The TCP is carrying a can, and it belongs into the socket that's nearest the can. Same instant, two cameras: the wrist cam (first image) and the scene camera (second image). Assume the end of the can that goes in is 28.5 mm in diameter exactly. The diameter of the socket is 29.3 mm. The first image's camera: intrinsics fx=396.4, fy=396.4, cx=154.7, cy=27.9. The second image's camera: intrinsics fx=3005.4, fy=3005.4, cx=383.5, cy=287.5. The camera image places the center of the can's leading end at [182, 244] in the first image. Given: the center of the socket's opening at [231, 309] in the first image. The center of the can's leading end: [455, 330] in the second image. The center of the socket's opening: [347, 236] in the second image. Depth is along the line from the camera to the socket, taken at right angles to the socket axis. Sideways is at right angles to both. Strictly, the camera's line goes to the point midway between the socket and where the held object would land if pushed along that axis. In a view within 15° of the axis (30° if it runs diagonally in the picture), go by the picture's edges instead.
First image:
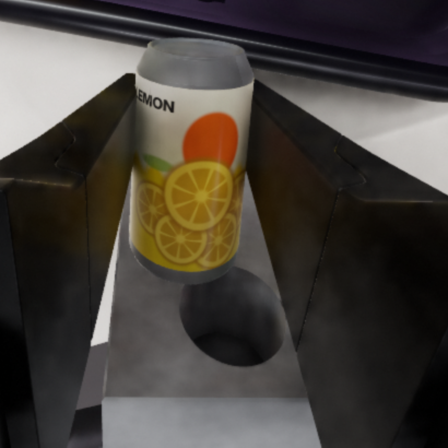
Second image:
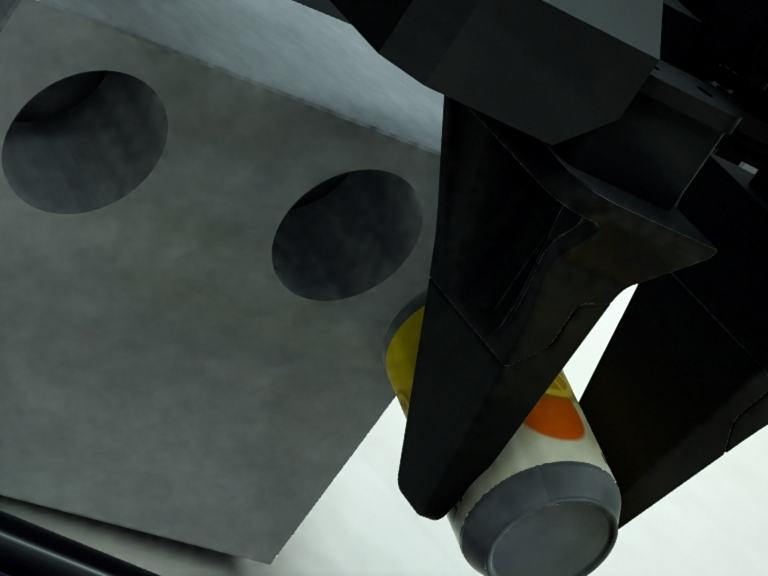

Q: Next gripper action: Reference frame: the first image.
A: Tilt the can's rear end 7 degrees nearer to the camera, pivoting on its leading end. Shift the can 0.0140 m to the right and 0.0032 m further from the camera. Then push it straight in.
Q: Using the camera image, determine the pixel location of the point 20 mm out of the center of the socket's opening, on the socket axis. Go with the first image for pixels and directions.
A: [236, 250]
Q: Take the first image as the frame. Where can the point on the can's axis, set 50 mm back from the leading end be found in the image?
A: [195, 57]
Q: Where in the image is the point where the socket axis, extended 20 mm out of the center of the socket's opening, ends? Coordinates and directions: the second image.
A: [389, 303]
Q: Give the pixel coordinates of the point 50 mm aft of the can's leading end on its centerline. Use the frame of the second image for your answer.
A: [546, 537]
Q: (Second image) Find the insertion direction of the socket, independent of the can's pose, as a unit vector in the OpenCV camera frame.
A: [-0.37, -0.60, 0.71]
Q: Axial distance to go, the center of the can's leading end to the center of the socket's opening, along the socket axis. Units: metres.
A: 0.0223 m
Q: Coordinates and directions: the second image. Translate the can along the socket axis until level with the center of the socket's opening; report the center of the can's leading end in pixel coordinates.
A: [408, 255]
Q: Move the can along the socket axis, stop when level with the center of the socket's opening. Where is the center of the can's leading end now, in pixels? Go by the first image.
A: [179, 310]
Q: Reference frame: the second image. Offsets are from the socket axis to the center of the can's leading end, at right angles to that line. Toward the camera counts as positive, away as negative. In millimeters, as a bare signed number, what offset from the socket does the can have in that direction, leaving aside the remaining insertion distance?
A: -12.2
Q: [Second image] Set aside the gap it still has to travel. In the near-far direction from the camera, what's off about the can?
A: It's too far from the camera.
